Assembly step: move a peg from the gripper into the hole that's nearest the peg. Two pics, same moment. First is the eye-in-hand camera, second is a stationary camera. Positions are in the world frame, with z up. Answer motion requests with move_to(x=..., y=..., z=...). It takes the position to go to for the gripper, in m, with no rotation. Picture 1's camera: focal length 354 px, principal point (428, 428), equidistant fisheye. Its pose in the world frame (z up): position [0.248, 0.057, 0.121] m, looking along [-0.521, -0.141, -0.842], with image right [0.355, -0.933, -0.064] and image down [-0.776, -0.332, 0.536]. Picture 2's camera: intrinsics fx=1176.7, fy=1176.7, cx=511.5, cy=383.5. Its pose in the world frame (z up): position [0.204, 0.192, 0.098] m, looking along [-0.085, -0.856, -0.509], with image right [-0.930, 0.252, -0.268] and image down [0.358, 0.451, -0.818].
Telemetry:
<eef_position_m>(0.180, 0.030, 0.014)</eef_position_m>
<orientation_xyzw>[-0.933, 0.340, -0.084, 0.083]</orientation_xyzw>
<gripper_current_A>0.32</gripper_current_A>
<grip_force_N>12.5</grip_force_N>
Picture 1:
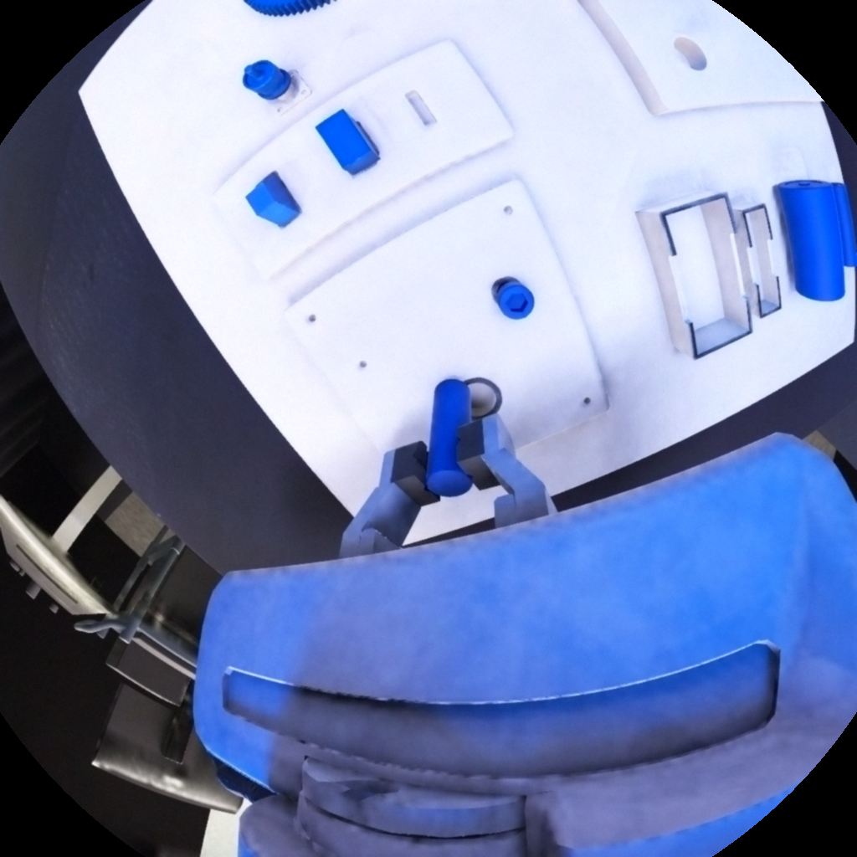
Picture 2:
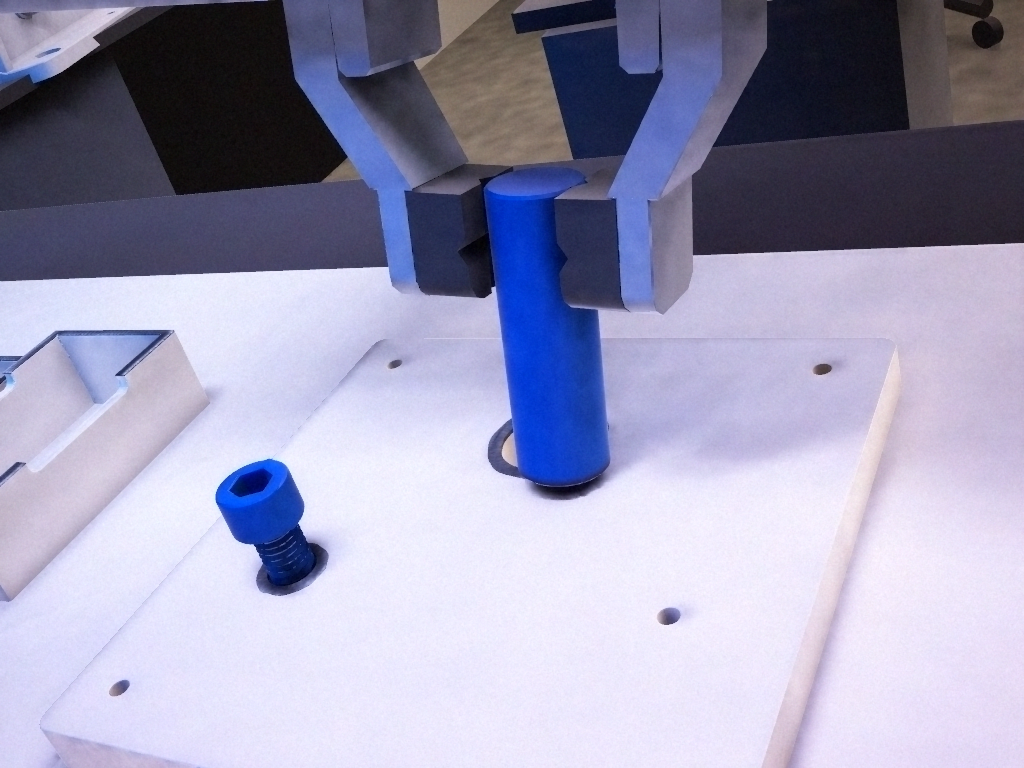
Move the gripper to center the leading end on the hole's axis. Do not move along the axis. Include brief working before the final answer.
Now at (0.180, 0.030, 0.014)
Move by (0.000, -0.012, 0.000)
x: 0.180 + 0.000 = 0.180
y: 0.030 - 0.012 = 0.018
z: 0.014 + 0.000 = 0.014
Answer: move_to(x=0.180, y=0.018, z=0.014)
